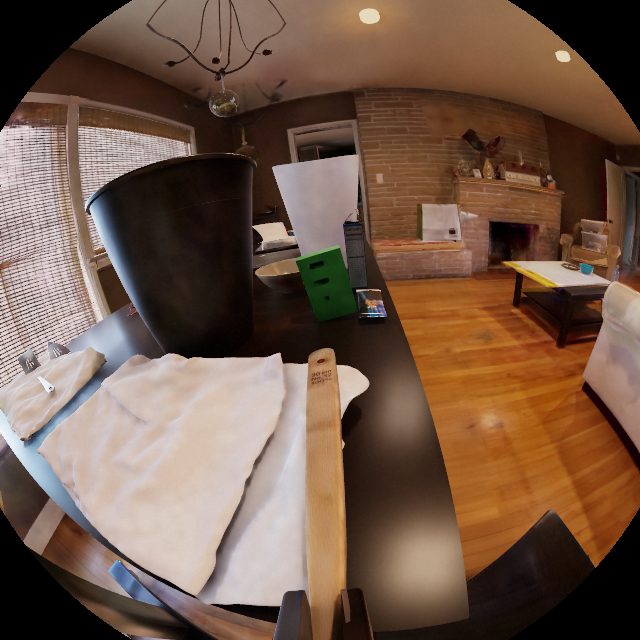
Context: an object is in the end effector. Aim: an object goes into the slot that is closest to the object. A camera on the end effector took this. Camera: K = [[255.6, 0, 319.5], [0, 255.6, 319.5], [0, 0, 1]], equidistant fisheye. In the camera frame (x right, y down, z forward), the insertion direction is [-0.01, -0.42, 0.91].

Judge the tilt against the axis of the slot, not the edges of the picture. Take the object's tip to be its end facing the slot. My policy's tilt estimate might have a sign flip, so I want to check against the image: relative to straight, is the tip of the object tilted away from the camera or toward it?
The tip is tilted away from the camera.
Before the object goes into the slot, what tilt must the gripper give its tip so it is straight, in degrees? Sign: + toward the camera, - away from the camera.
+4°
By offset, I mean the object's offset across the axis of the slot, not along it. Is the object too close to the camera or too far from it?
Too far
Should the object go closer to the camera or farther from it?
Closer
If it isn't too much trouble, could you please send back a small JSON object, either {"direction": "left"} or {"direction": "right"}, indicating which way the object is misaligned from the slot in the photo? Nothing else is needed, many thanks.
{"direction": "left"}
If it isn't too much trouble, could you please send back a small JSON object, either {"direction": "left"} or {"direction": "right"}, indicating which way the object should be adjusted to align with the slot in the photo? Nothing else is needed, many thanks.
{"direction": "right"}
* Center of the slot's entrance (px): (321, 282)
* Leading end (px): (321, 352)
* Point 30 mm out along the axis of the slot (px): (321, 287)
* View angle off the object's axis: 28°
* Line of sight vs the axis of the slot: 17°
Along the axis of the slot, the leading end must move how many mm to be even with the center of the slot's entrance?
Can't tell exactly from this far: roughly 164 to 205 mm. A closer look would help.
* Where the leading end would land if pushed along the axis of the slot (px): (319, 284)
